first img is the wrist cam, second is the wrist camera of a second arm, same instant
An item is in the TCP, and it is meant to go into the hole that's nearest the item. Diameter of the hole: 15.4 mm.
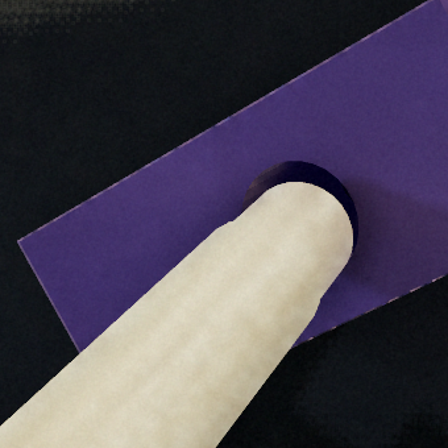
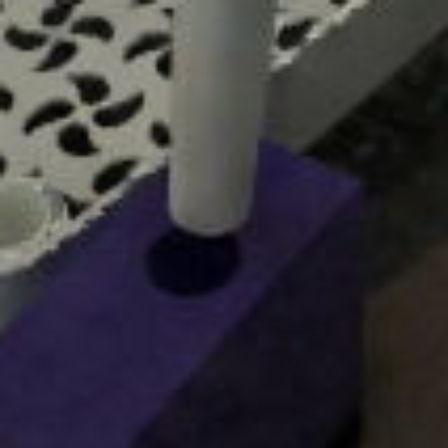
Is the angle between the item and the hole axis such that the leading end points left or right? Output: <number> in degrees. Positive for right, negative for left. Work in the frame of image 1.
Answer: -5

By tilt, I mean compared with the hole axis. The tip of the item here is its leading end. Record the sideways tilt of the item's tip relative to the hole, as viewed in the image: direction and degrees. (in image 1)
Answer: Left, 5°

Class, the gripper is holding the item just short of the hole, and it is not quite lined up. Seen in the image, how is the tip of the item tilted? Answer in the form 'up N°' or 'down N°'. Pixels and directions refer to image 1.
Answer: up 3°

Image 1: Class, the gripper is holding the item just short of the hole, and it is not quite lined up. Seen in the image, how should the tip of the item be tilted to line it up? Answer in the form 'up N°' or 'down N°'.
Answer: down 3°

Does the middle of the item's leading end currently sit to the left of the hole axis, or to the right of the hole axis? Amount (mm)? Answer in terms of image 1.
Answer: 4 mm right

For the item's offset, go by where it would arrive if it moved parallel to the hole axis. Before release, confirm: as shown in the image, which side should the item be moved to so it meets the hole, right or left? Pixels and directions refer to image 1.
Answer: Left

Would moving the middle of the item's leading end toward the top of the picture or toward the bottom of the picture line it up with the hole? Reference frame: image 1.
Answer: down

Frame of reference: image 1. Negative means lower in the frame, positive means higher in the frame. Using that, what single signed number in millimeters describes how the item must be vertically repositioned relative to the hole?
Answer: -1 mm
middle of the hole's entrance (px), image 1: (299, 222)
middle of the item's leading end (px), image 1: (302, 232)
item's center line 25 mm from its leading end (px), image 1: (234, 306)
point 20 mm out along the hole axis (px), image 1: (233, 265)
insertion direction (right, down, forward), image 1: [0.41, -0.30, 0.86]
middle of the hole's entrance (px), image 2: (193, 258)
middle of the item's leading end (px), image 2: (209, 208)
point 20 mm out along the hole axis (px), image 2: (186, 163)
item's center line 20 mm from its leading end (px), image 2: (217, 111)
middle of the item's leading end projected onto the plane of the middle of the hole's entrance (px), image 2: (211, 245)
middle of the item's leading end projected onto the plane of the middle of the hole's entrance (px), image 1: (326, 216)

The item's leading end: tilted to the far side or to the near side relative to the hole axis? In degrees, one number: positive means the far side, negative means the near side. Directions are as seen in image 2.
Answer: 1

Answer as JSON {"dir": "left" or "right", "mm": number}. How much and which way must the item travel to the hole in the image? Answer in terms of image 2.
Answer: {"dir": "left", "mm": 3}

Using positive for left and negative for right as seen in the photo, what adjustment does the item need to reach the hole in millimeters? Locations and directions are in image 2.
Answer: +3 mm
